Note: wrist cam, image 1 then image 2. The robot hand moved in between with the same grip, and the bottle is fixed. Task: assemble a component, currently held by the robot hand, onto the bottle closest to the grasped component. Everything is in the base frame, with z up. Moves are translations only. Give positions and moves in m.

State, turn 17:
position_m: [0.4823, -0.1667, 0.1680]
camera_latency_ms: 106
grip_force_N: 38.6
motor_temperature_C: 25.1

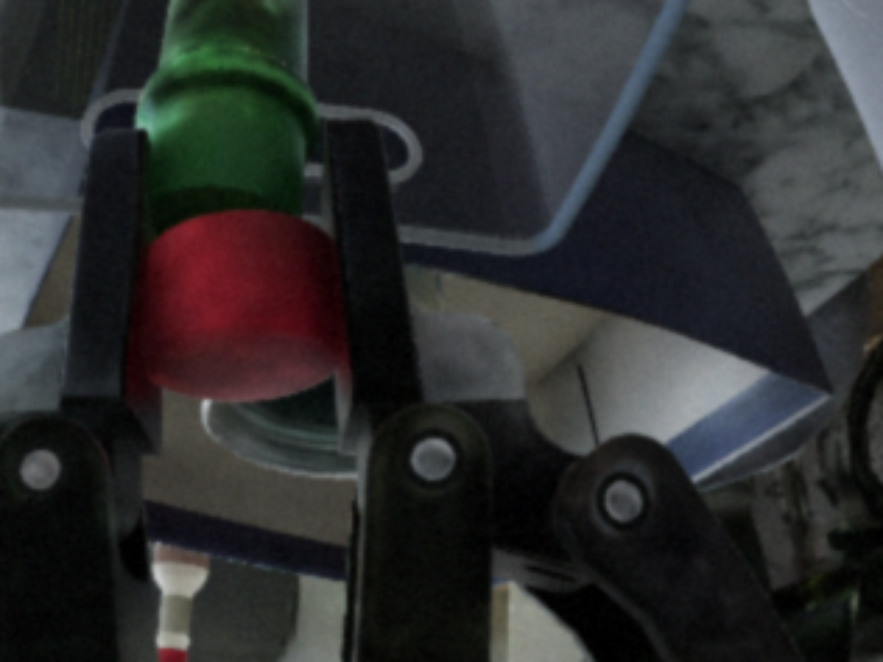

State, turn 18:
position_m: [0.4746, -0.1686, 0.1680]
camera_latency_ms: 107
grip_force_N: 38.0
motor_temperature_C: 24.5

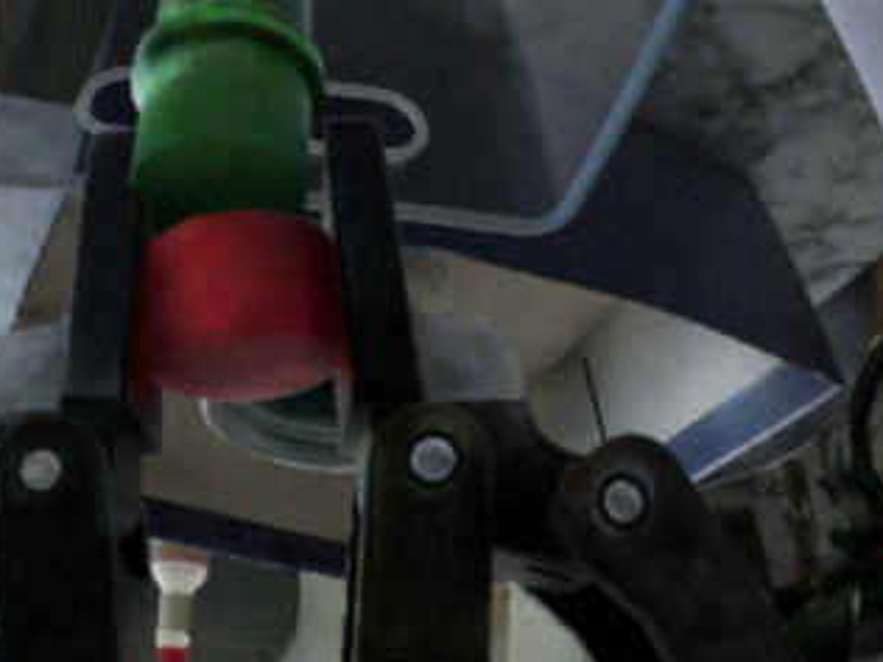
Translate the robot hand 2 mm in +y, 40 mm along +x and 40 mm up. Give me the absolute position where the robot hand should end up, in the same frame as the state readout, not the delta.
[0.5146, -0.1666, 0.2080]
